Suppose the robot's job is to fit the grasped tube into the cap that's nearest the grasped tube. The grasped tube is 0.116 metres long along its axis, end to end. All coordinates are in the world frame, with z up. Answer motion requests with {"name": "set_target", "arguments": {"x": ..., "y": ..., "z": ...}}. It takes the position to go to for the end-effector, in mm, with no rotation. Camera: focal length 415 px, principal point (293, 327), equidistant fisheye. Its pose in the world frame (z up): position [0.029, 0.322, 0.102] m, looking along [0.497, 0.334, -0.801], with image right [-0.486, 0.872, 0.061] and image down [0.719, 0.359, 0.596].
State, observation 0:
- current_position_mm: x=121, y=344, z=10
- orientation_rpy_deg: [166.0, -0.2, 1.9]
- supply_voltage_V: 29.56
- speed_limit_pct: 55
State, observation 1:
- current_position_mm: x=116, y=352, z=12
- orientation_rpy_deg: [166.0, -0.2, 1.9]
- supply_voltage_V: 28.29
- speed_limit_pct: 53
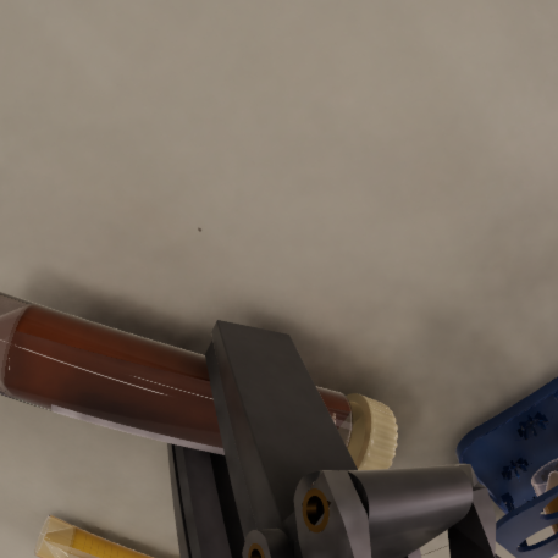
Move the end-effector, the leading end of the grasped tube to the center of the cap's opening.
{"name": "set_target", "arguments": {"x": 117, "y": 357, "z": 14}}

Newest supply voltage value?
28.29 V
